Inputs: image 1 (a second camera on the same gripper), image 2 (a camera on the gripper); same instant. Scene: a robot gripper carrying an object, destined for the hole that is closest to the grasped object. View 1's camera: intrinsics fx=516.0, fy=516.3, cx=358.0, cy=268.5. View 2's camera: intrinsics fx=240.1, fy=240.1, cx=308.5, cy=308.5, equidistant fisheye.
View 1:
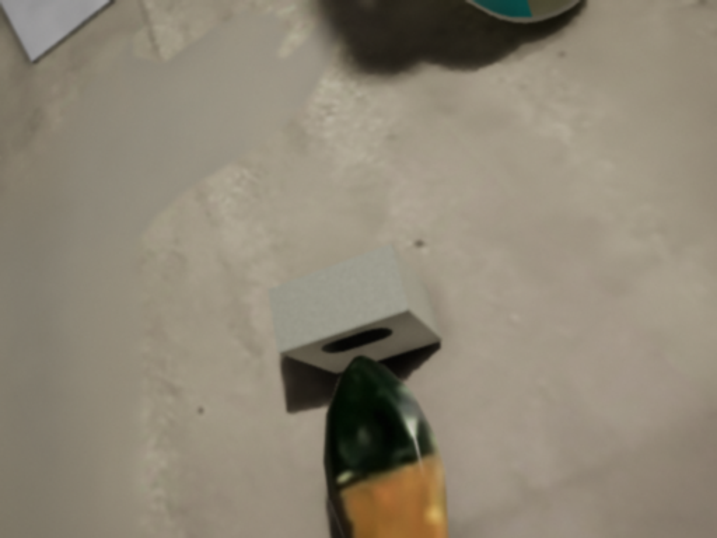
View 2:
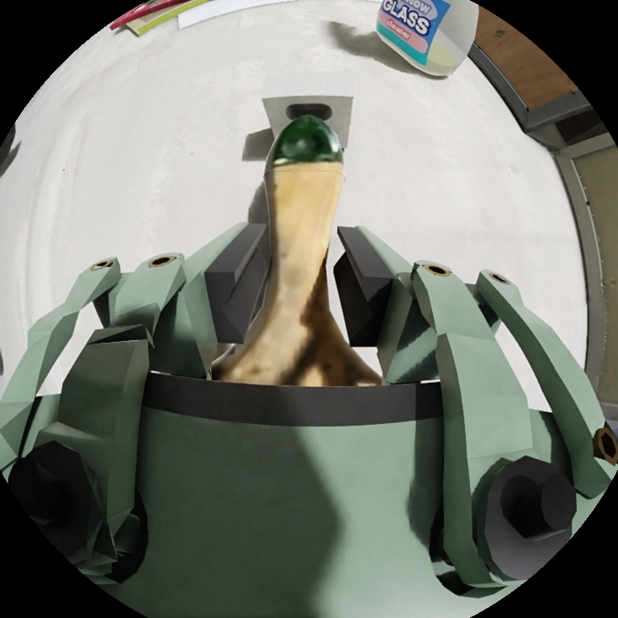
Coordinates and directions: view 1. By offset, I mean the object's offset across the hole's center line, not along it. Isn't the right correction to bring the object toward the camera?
No
